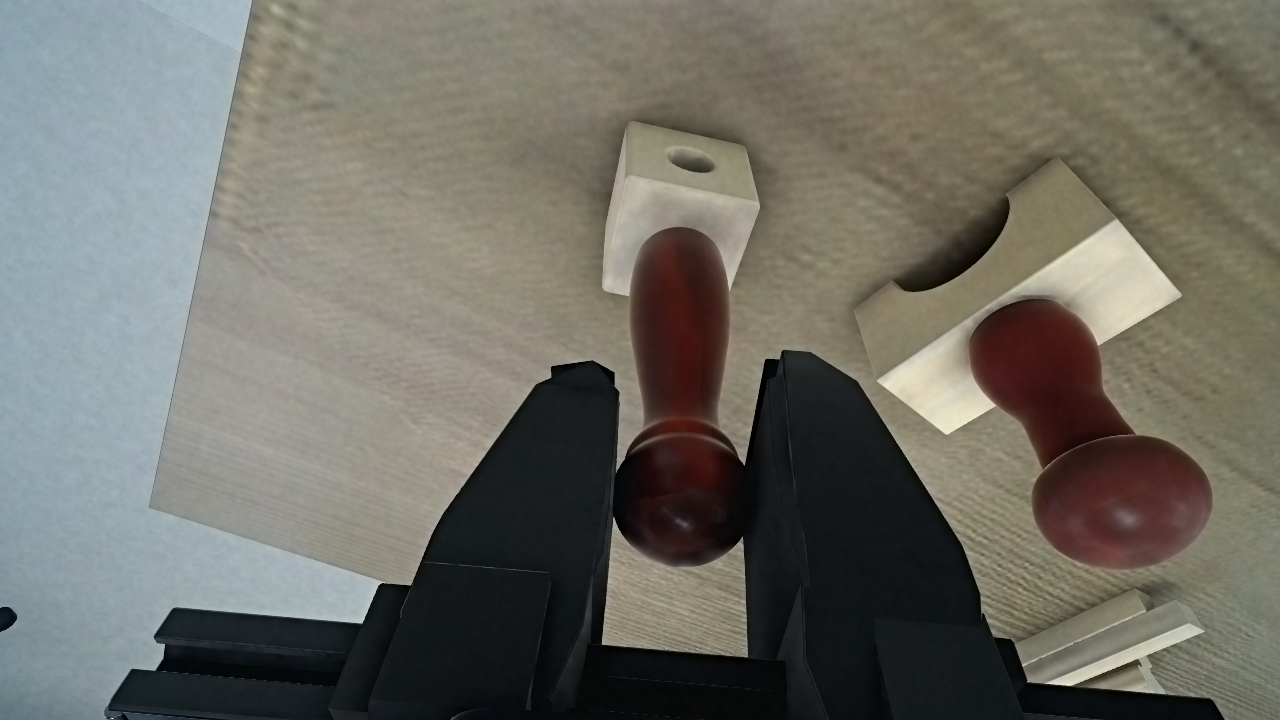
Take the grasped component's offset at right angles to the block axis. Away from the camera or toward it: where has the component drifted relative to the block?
Toward it

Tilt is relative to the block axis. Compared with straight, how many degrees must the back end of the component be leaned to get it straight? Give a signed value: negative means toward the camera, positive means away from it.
+4.3°

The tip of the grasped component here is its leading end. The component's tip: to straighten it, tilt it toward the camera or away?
Toward, by 4.3°.

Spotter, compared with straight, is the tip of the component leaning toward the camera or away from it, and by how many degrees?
Away from the camera, 4.3°
